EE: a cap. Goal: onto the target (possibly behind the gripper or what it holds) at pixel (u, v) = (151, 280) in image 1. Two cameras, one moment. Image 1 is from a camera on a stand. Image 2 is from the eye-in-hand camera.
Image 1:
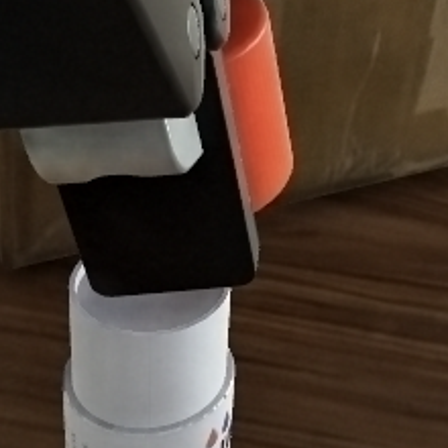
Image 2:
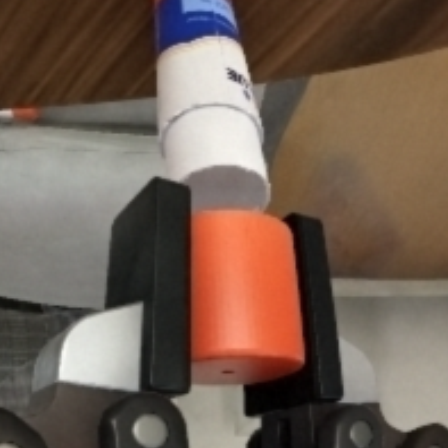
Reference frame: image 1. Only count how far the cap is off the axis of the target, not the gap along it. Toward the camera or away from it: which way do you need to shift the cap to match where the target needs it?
Toward
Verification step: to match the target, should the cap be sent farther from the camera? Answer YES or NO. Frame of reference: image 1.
NO
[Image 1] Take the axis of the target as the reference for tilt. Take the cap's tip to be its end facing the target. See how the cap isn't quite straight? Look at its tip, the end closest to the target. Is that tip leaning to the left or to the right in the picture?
Right
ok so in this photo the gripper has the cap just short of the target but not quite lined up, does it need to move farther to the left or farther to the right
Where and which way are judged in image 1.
farther to the left
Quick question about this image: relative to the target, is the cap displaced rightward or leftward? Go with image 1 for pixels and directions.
It's displaced rightward.
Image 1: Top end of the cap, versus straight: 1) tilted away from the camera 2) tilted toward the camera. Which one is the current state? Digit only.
2
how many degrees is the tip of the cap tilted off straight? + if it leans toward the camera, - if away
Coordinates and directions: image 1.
-1.5°
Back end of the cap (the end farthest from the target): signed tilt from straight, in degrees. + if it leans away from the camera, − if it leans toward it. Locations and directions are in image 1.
-1.5°
